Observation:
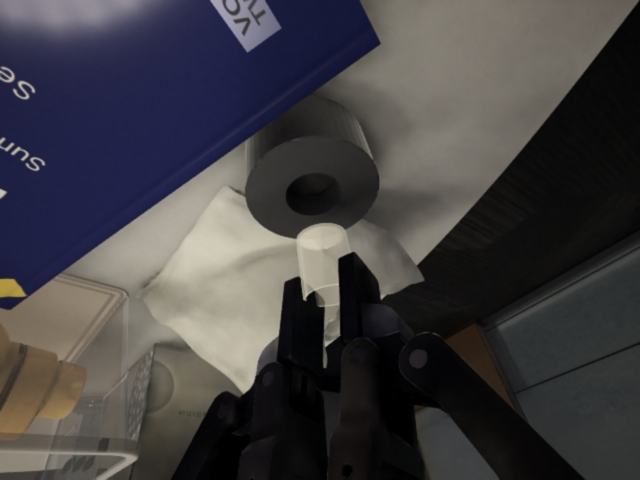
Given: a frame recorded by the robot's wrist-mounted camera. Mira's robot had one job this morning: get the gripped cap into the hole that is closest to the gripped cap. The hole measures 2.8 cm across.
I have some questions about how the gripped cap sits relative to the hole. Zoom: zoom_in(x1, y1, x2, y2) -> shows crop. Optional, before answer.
zoom_in(220, 140, 410, 330)
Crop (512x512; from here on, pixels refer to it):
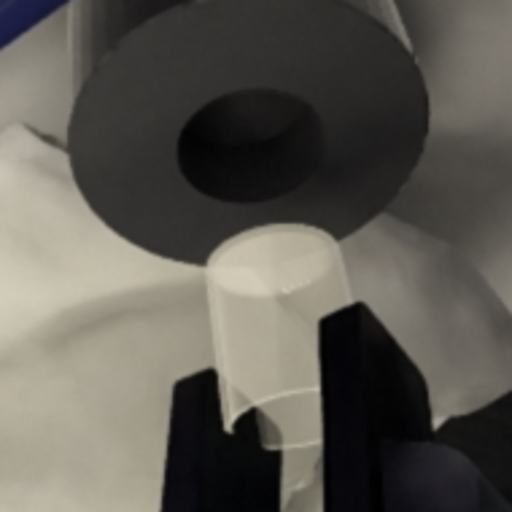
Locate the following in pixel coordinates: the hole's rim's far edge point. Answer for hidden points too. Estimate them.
(262, 202)
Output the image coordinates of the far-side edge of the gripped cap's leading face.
(278, 290)
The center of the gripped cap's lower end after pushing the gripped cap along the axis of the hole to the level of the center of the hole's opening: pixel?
(252, 150)
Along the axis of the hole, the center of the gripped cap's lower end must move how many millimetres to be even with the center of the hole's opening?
27 mm
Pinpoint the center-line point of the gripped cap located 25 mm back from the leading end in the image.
(296, 396)
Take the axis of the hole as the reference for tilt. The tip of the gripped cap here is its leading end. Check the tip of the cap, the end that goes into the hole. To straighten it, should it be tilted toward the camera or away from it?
Away from it
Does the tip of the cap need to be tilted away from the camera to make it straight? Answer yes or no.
yes
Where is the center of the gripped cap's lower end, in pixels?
(272, 258)
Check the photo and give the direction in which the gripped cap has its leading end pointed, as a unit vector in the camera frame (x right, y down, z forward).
[-0.15, -0.85, 0.50]
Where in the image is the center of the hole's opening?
(252, 149)
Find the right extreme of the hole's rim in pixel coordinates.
(326, 135)
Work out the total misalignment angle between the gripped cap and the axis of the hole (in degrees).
11°
